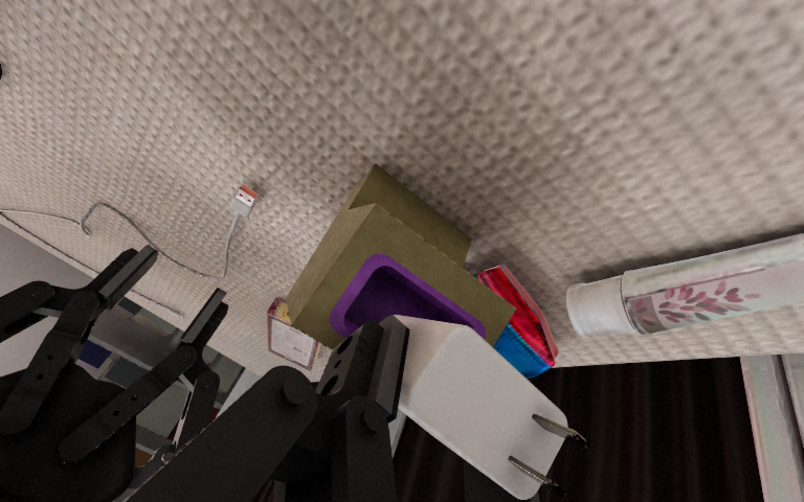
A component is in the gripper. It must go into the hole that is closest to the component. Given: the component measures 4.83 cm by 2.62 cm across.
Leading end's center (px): (417, 376)
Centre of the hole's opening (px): (412, 327)
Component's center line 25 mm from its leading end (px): (450, 392)
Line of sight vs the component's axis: 27°
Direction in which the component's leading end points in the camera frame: [-0.38, 0.09, 0.92]
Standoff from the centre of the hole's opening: 5.5 mm
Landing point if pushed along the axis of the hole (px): (412, 371)
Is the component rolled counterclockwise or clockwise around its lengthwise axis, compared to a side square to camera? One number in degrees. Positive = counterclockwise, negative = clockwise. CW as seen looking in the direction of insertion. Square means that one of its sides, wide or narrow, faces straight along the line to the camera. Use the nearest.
-13
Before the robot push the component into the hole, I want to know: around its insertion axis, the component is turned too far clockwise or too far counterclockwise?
Too far clockwise
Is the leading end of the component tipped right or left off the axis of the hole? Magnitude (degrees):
5° left
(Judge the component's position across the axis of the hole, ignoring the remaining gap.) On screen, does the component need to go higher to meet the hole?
Yes
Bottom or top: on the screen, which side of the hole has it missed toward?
bottom
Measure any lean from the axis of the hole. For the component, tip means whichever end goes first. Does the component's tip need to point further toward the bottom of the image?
No
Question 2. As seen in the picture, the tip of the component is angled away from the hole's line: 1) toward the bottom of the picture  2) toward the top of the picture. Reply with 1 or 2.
1
